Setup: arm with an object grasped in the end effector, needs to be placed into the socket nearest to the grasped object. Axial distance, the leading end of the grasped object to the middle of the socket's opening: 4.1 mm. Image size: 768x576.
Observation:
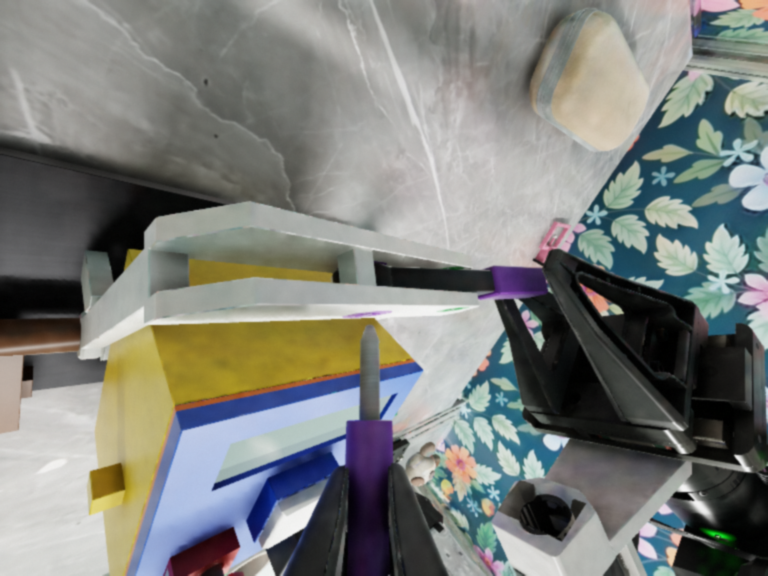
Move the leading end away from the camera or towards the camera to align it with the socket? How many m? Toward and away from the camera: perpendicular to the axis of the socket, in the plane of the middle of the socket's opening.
Hard to tell from this view: probably between 0.002 m towards and 0.013 m away. A closer look or another angle would help.
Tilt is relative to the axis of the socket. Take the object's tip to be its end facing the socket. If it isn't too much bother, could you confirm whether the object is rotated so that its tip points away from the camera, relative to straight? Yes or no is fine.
Yes
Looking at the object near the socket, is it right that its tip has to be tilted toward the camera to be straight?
Yes
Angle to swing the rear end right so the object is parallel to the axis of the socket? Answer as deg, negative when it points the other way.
7
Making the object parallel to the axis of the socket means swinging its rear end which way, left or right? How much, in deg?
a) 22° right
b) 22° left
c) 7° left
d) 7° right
d
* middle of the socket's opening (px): (367, 314)
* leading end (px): (369, 325)
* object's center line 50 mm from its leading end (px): (369, 508)
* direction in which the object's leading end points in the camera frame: [-0.01, -0.93, 0.36]
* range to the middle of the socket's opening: 11.2 cm
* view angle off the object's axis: 76°
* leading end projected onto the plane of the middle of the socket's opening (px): (368, 312)
